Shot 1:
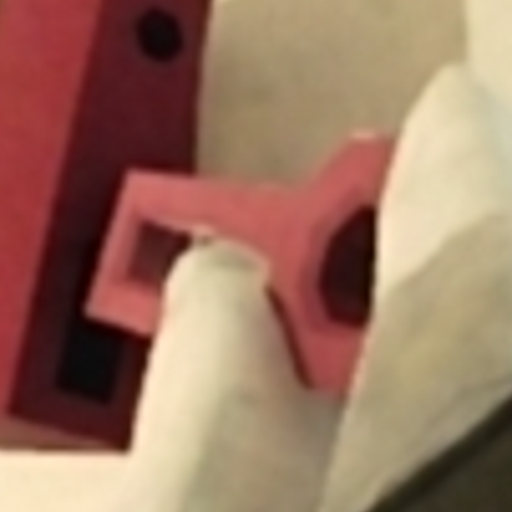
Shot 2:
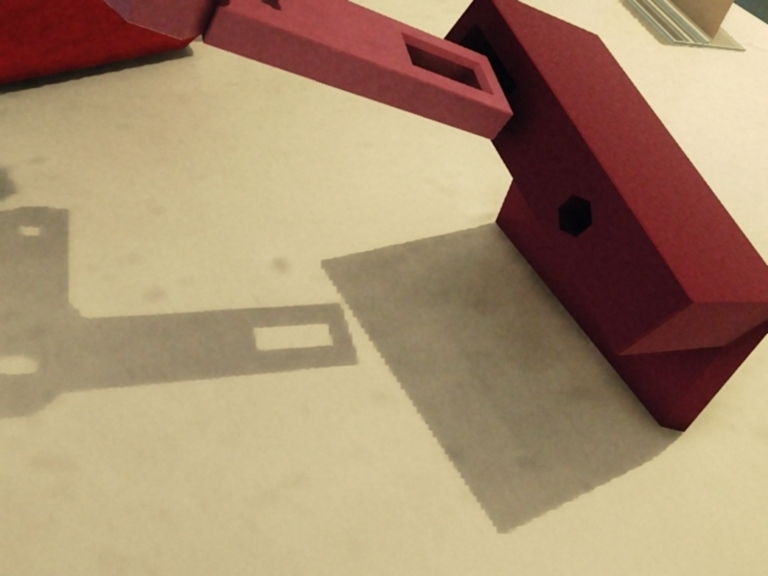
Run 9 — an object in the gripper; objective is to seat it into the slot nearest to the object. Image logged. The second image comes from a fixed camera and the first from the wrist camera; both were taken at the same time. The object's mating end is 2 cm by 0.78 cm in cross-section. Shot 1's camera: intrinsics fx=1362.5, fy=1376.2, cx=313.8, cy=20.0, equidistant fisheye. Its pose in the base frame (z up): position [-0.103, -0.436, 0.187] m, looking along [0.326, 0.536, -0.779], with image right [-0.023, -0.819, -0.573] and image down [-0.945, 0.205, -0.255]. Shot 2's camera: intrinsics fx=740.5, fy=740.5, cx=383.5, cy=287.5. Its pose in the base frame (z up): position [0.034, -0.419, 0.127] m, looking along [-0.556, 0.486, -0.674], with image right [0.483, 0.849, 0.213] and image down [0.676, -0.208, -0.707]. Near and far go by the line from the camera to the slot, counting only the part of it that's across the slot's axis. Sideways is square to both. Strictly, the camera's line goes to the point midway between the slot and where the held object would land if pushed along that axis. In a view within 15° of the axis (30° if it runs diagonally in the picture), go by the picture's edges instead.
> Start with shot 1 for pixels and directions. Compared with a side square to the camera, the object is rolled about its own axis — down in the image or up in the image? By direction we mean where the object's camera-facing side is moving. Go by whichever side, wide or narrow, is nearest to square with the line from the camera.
Up
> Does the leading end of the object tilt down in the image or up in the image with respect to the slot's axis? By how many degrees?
Up, 13 deg
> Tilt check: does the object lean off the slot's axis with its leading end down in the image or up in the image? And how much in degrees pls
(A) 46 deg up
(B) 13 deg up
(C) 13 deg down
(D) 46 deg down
B
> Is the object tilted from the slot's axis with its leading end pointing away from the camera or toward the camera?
Away
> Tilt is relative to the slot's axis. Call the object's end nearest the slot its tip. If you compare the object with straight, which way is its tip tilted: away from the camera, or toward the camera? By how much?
Away from the camera, 3 degrees
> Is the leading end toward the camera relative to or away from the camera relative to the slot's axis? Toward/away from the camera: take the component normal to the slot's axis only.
Away
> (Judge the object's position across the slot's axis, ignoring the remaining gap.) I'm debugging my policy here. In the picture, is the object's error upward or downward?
Upward
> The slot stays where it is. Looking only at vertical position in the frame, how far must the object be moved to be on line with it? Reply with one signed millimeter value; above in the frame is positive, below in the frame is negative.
-8.4 mm
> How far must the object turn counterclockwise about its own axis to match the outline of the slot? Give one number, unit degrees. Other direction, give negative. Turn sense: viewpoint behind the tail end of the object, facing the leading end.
-1
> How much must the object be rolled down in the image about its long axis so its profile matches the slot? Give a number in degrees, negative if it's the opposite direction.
-1
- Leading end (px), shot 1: [129, 250]
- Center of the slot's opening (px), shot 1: [98, 321]
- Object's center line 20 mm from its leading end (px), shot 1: [211, 266]
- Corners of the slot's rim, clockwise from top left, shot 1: [85, 237], [140, 257], [110, 406], [53, 388]
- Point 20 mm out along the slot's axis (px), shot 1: [176, 306]
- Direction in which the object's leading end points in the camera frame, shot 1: [-0.61, 0.04, 0.79]
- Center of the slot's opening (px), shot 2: [483, 68]
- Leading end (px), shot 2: [489, 98]
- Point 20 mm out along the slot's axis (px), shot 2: [420, 48]
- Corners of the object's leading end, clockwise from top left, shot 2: [487, 56], [514, 114], [492, 141], [467, 83]
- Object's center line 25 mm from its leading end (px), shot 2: [393, 62]
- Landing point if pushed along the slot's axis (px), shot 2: [500, 101]
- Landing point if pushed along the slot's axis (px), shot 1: [116, 253]
